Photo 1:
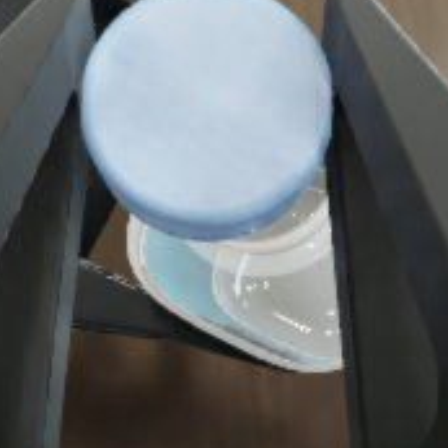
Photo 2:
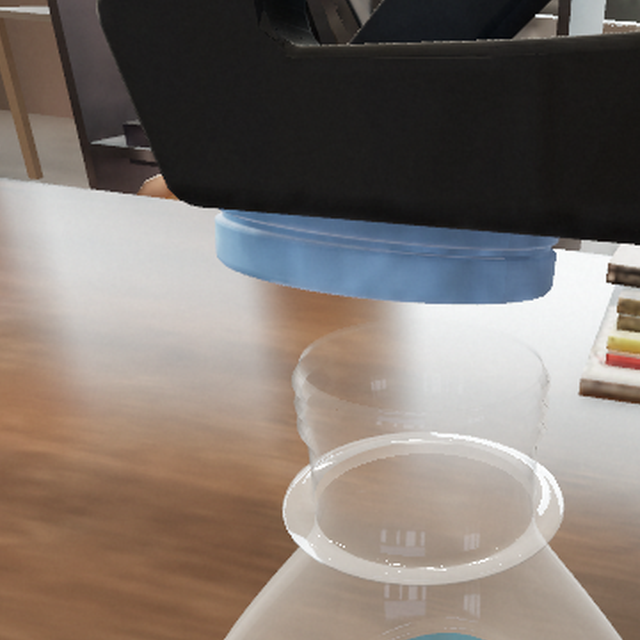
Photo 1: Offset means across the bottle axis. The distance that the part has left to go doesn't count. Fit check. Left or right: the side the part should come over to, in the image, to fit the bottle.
Right
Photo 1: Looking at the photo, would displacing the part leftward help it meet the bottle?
No
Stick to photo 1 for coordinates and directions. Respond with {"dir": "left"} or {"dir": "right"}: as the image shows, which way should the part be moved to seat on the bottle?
{"dir": "right"}
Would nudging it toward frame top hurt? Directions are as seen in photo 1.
Yes
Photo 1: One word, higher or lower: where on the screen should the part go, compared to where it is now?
lower
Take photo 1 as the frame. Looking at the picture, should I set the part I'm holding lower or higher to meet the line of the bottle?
lower
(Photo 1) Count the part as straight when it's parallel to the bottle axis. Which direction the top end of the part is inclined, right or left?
It is inclined to the right.
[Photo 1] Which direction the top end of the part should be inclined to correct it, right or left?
It should be inclined to the left.
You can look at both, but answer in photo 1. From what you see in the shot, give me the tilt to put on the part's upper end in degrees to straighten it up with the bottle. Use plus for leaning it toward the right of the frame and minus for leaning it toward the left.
-9°
